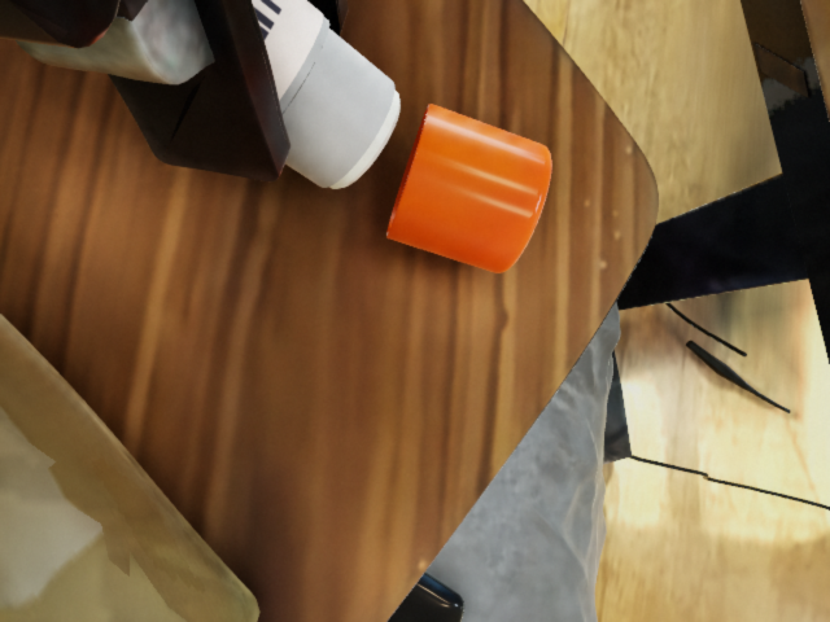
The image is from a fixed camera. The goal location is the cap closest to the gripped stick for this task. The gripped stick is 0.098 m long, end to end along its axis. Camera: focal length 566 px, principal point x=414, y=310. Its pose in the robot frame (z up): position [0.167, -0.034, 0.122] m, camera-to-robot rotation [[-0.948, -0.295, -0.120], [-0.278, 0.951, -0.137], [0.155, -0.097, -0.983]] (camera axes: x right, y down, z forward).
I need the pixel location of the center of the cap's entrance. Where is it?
x=406, y=172

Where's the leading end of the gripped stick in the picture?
x=366, y=143

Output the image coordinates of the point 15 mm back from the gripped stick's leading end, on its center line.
x=302, y=95

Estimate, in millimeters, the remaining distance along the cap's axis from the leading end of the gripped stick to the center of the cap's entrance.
9.2 mm

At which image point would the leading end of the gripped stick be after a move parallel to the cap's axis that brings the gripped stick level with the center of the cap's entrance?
x=411, y=158

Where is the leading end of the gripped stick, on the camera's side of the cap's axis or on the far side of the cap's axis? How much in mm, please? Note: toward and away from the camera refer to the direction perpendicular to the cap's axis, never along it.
Hard to tell from this view: somewhere between 16.0 mm to the camera's side and 12.0 mm to the far side. I'd look again from closer, or from another side.

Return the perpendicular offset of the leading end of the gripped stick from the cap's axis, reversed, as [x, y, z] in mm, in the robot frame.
[0.0, 3.2, 0.3]

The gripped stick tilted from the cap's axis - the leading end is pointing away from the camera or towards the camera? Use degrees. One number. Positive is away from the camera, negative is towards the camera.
+21

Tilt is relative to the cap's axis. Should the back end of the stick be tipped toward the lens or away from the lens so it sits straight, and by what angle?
Away from the lens, 21°

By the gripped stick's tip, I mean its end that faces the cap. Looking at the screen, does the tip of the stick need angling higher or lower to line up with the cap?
Higher

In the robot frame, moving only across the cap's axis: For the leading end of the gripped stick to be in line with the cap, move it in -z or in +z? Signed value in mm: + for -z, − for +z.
-0.3

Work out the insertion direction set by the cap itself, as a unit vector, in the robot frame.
[-1.00, 0.00, 0.00]
